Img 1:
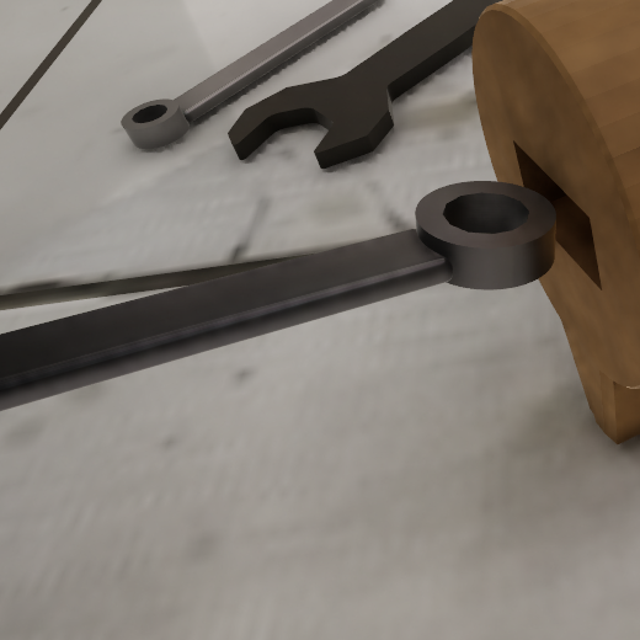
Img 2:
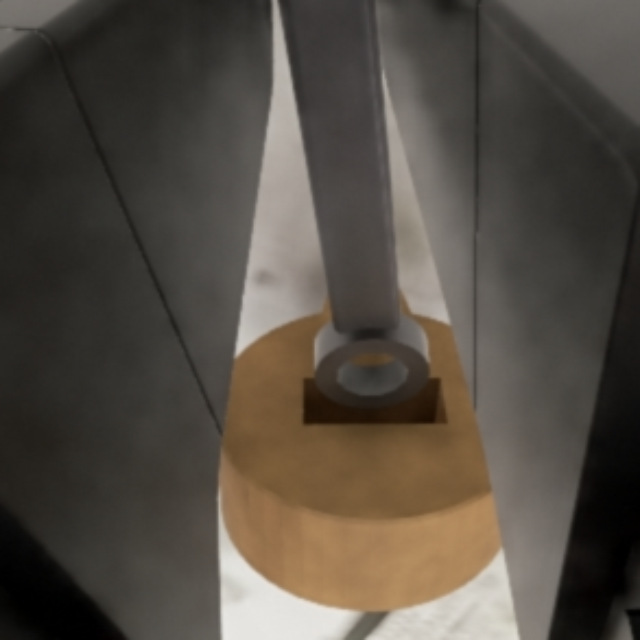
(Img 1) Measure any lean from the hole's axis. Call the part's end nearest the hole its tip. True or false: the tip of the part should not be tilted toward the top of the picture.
False
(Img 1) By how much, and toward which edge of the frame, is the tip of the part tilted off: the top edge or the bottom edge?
6.1° toward the bottom edge
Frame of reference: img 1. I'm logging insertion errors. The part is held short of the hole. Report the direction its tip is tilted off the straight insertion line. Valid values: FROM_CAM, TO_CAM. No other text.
FROM_CAM
